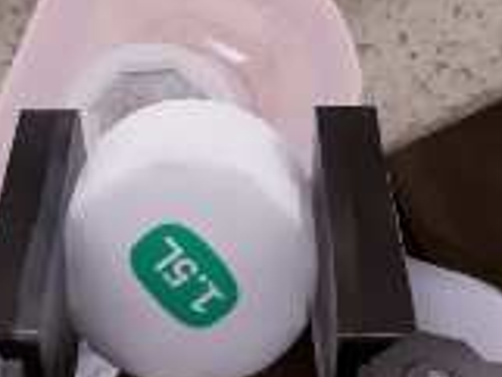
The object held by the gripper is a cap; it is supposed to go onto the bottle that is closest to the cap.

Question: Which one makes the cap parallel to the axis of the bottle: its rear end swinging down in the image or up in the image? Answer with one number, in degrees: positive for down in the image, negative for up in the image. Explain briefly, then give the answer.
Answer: Leading end at (193, 212)
20 mm back along its center line: (186, 273)
If it were straight, that would be at (191, 233)
The difference has a component of 41.0 px down in the image
At about 8.84 px/mm, that's 41.0 / 8.84 = 4.6 mm
Its rear end leans asin(4.6 / 20) = 13° that way, so its leading end points up in the image
Answer: -13

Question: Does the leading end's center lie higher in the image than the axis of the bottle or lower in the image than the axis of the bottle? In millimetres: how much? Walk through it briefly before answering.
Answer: Leading end at (193, 212), bottle at (152, 135)
Gap along the axis ≈ 28.5 mm
Pushed straight on, it lands at (196, 192)
Its miss has a component of 57.5 px down in the image
Scale that way ≈ 6.13 px/mm
Offset = 57.5 / 6.13 = 9.4 mm
Answer: Lower, 9.4 mm
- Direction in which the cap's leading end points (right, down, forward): [0.07, -0.32, 0.94]
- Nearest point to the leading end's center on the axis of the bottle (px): (139, 142)
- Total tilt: 13°
